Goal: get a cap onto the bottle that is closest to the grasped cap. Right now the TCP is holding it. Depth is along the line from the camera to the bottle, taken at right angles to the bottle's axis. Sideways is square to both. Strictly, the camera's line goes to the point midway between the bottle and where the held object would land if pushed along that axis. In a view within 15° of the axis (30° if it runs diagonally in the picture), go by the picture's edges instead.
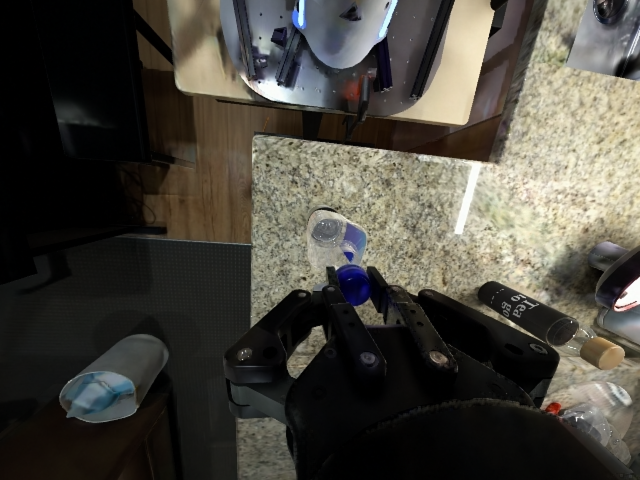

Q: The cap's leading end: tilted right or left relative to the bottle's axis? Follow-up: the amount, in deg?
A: 4 degrees right
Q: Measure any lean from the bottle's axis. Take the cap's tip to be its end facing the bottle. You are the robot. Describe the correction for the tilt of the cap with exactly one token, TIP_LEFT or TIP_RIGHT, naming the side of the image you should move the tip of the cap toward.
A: TIP_LEFT
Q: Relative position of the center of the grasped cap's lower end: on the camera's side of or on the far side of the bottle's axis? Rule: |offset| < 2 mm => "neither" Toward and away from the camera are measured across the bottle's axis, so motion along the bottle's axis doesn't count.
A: far side
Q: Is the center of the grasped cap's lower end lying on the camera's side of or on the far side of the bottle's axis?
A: far side
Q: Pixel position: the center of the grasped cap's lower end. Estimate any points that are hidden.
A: (349, 279)
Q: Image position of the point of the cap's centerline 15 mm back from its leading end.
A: (353, 289)
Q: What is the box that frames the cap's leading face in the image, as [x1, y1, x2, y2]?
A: [332, 263, 367, 294]
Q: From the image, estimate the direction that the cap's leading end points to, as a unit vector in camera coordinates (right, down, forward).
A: [-0.04, -0.31, 0.95]
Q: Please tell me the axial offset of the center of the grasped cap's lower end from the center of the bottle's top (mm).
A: 5.8
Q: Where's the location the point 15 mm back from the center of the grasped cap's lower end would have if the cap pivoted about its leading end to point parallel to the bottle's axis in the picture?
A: (354, 287)
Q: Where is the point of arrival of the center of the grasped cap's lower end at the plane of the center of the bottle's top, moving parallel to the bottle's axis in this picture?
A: (348, 276)
